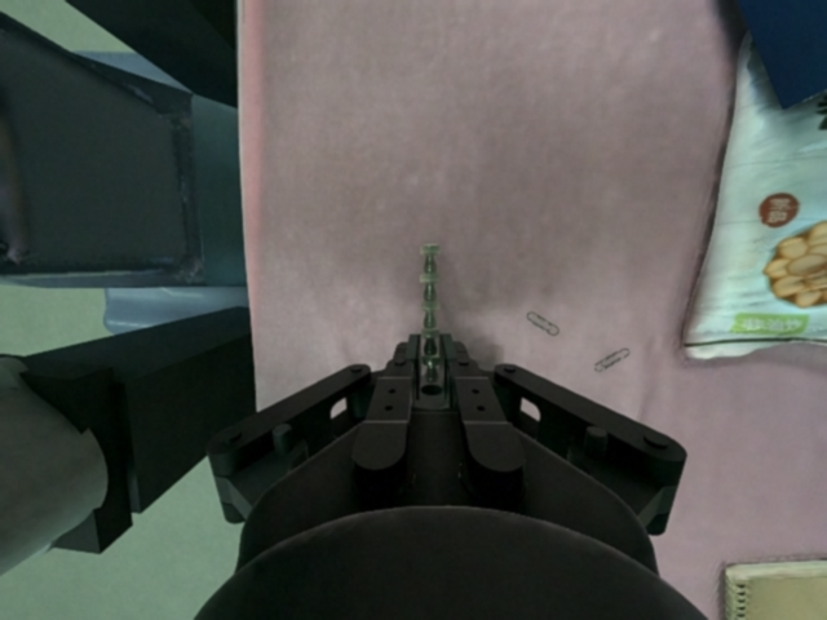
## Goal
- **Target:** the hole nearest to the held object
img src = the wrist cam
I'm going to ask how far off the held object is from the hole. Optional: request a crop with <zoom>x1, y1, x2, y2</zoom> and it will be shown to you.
<zoom>380, 300, 510, 430</zoom>
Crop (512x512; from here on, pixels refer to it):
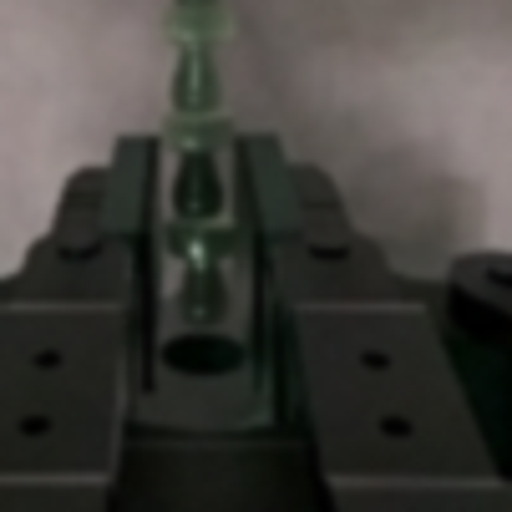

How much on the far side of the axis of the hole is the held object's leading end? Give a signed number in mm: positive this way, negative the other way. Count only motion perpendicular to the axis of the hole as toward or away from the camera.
4

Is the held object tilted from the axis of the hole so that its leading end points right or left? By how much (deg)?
0°

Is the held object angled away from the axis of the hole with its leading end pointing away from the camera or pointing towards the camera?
towards

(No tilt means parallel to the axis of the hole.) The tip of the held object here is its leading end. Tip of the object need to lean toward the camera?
No
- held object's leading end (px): (203, 322)
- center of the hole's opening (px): (203, 353)
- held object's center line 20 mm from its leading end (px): (202, 194)
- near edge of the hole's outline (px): (203, 375)
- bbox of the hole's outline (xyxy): [159, 333, 248, 375]
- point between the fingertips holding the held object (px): (198, 212)
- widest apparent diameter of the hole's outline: 89 px
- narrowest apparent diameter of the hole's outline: 42 px
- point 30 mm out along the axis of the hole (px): (202, 161)
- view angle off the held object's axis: 71°
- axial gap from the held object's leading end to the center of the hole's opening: 3 mm
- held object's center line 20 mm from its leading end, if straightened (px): (202, 198)
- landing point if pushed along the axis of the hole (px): (203, 341)
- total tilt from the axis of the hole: 7°
